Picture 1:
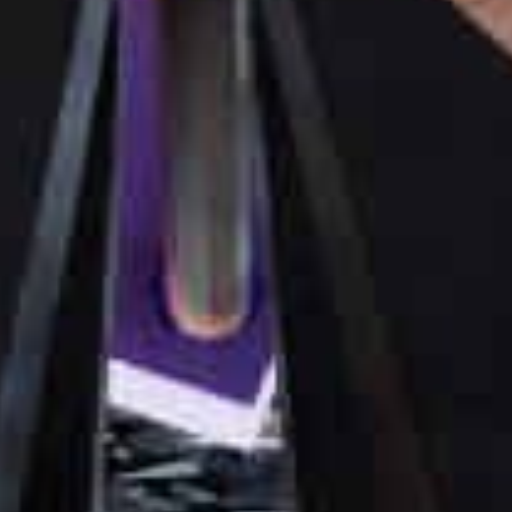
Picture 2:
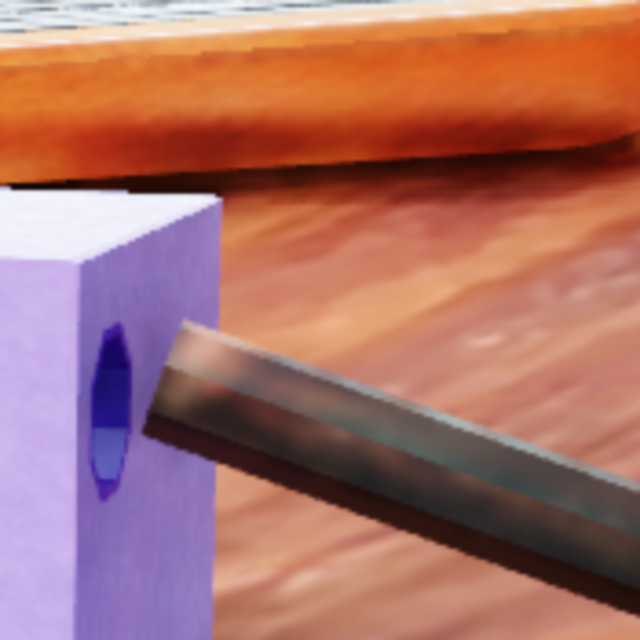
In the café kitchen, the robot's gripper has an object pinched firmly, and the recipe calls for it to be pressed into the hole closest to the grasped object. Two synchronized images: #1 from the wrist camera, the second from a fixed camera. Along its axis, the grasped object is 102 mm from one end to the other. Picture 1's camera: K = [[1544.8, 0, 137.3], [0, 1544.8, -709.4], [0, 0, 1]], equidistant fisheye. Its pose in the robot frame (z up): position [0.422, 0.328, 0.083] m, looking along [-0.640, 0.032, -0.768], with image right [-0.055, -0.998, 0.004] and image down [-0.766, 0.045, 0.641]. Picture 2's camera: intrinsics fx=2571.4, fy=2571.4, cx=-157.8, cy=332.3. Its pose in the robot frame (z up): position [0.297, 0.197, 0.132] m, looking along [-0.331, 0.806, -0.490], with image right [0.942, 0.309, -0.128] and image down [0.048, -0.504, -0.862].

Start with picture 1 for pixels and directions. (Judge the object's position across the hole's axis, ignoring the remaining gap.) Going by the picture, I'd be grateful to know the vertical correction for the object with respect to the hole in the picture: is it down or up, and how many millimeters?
Up, 2.9 mm
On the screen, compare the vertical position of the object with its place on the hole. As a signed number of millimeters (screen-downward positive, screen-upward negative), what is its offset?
+2.9 mm
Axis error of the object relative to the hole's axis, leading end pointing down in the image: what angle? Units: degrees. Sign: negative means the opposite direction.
19.7
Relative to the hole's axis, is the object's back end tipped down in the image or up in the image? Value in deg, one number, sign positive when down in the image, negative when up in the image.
-19.7
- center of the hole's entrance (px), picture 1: [207, 290]
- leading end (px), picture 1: [209, 309]
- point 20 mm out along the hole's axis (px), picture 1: [203, 243]
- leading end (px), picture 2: [161, 376]
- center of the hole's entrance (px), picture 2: [111, 411]
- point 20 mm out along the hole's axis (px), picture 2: [433, 430]
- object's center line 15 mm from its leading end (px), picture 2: [394, 460]
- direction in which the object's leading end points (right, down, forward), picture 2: [-0.93, -0.34, 0.15]
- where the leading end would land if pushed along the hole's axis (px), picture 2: [107, 373]
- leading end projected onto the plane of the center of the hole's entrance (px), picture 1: [209, 316]
